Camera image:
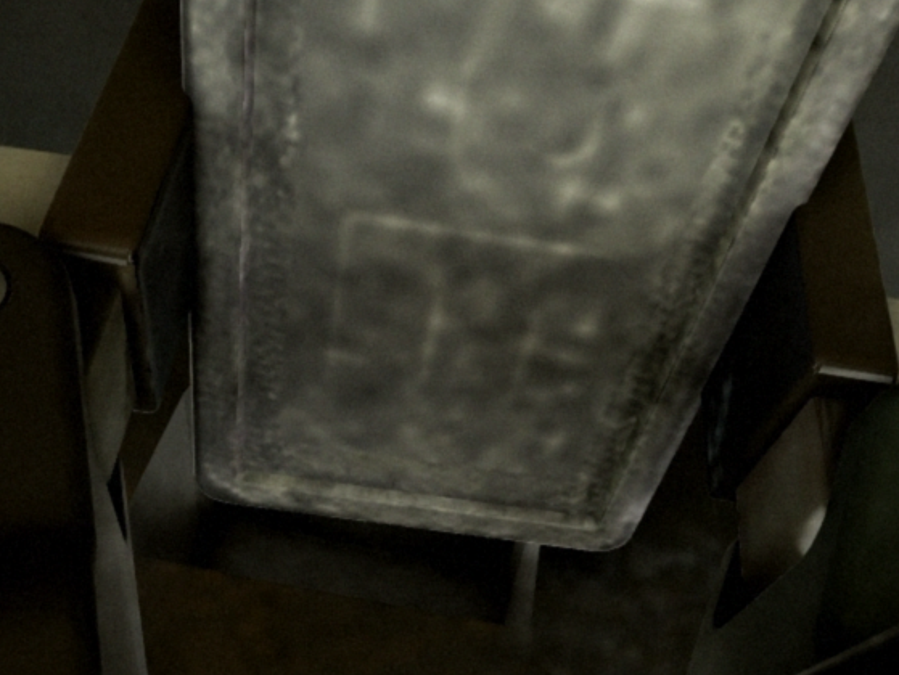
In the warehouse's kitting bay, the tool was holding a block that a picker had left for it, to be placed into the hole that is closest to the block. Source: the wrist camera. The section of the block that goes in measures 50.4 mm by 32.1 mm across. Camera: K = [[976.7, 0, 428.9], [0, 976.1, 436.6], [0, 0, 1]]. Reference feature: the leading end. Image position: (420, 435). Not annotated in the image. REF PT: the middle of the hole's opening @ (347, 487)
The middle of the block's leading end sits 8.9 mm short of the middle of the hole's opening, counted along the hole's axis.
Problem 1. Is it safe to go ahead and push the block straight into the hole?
No. Swing the block's rear end 3.1 degrees left, pivoting on its leading end. Turn it 6.2 degrees clockwise, as seen from its rear end. Shift the block 8.6 mm left and 2.3 mm to the near side. Then push it straight in.
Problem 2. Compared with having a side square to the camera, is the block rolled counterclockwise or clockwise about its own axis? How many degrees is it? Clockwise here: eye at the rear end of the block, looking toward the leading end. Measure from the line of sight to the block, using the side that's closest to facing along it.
counterclockwise, 5.5 degrees
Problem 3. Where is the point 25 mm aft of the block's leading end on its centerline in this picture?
(455, 279)
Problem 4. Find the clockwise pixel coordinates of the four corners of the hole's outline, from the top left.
(197, 365), (552, 434), (529, 635), (106, 549)
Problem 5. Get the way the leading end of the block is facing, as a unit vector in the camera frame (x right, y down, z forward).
[-0.16, 0.66, 0.73]
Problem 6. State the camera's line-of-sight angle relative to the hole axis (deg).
39.3 degrees
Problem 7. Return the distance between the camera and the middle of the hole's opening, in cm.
12.8 cm
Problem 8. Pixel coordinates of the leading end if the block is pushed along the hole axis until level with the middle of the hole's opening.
(414, 480)
